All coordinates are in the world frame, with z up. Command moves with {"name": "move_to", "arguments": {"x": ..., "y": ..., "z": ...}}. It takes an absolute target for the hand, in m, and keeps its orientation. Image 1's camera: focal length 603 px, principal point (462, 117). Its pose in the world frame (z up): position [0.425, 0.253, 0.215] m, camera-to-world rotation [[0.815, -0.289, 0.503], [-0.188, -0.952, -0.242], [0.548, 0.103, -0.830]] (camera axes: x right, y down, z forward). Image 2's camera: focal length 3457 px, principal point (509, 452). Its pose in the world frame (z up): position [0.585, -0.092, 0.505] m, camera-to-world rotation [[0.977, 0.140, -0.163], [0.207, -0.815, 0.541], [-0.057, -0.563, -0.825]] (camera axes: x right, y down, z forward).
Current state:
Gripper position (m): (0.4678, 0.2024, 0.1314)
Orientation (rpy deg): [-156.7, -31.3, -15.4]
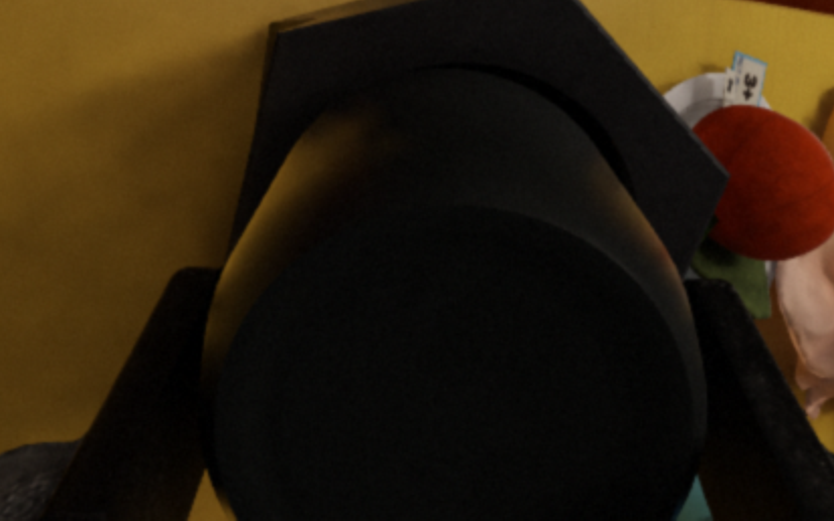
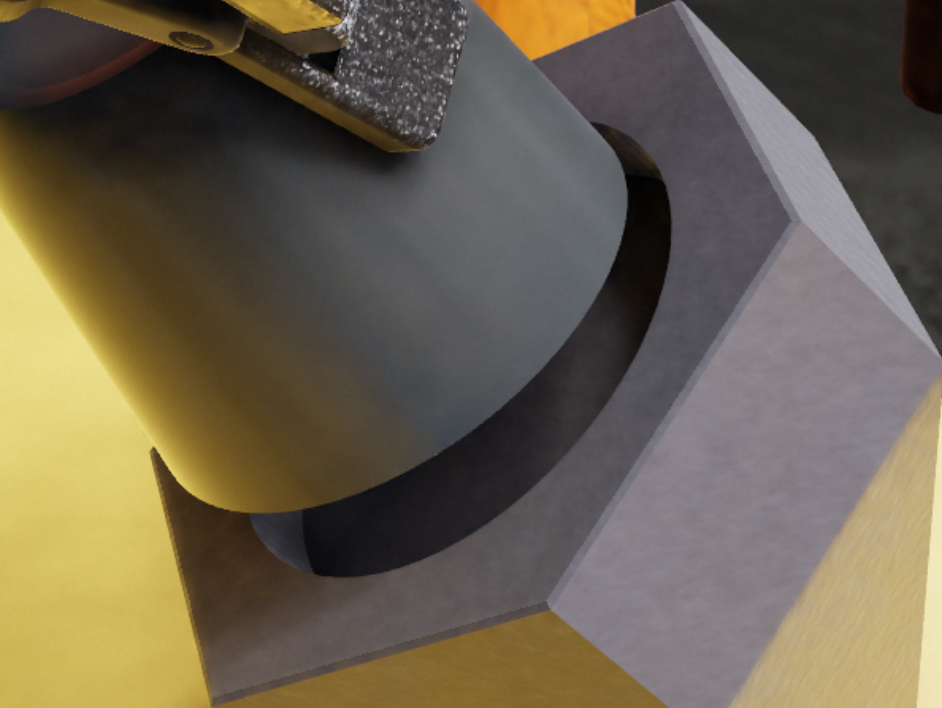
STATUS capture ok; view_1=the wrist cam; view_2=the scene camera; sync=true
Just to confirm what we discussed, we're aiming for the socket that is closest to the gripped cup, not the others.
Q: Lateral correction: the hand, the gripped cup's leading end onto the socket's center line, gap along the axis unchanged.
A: {"name": "move_to", "arguments": {"x": 0.4710, "y": 0.2015, "z": 0.1337}}
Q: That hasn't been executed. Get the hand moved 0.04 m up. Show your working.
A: Now at (0.4678, 0.2024, 0.1314)
Move by (0.0000, 0.0000, 0.0400)
x: 0.4678 + 0.0000 = 0.4678
y: 0.2024 + 0.0000 = 0.2024
z: 0.1314 + 0.0400 = 0.1714
Final answer: {"name": "move_to", "arguments": {"x": 0.4678, "y": 0.2024, "z": 0.1714}}
